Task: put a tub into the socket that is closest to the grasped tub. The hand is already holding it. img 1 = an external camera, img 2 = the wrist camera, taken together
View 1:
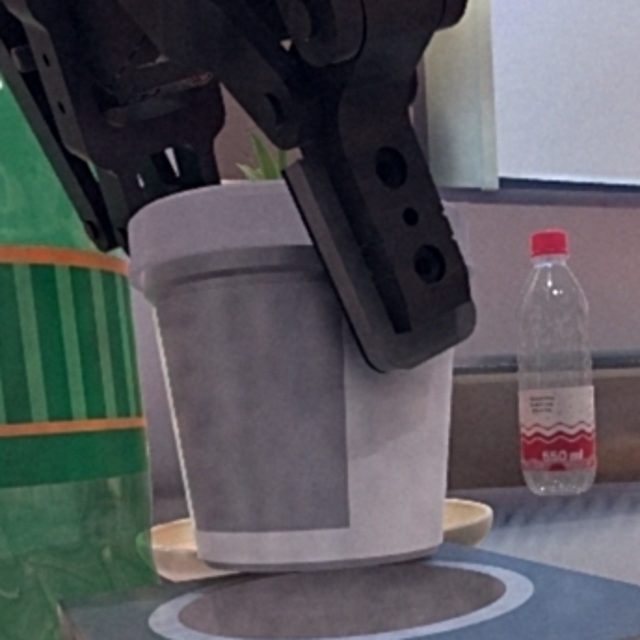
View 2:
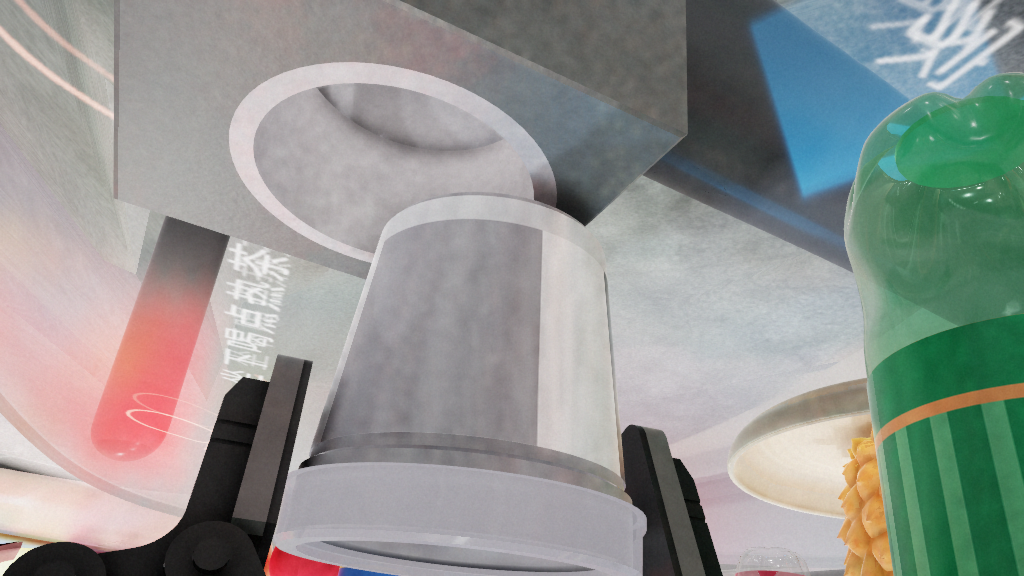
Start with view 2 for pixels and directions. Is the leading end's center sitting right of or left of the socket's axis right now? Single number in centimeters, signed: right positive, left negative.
+2.4

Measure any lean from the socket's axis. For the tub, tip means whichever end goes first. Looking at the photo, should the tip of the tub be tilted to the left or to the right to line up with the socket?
To the right.

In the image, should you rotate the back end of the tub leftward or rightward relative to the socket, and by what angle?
Leftward, 2°

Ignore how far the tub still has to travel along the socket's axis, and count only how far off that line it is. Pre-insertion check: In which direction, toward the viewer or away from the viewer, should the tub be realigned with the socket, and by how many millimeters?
Toward the viewer, 13 mm

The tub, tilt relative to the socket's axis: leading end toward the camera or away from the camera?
Toward
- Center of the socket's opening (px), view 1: (345, 596)
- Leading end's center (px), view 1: (323, 555)
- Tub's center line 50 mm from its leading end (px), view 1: (308, 320)
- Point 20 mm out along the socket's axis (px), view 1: (336, 489)
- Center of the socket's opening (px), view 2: (395, 186)
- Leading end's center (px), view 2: (493, 252)
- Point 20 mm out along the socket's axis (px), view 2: (376, 265)
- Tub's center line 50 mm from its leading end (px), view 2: (468, 468)
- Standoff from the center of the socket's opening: 0.4 cm
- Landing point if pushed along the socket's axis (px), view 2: (495, 239)
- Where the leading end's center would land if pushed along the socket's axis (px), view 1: (324, 571)
